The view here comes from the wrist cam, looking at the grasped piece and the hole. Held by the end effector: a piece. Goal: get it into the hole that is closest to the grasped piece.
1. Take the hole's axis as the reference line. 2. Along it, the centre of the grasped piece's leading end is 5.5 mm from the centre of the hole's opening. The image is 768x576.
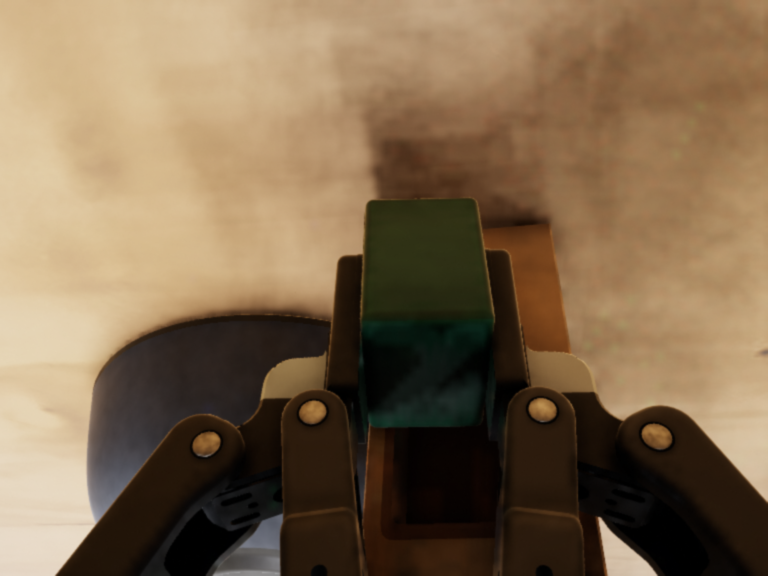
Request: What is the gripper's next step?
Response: Swing the piece's tail end 8° left and 3° closer to the camera, pivoting on its leading end. Twist it 3° clockwise, as seen from its tail end. Shift the piece 3.3 mm right and 18.6 mm closer to the camera. Then slide it straight in.

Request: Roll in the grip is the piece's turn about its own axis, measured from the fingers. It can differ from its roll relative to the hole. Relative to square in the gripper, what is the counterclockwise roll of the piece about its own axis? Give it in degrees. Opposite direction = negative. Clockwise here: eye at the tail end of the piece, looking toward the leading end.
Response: 1

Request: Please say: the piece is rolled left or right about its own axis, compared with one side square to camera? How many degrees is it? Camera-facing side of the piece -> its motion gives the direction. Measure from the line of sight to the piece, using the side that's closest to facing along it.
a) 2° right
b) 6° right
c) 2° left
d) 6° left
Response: a

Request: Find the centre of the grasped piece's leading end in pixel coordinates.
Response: [422, 362]

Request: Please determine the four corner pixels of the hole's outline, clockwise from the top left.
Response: [397, 369], [506, 363], [519, 521], [390, 524]

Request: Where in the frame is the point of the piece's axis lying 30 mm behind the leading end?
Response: [424, 272]

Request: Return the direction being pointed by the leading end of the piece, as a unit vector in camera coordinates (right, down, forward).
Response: [0.03, 0.72, 0.70]

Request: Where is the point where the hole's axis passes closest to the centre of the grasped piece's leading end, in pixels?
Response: [450, 425]

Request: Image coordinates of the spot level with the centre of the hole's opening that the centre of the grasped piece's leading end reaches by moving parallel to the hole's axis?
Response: [425, 375]
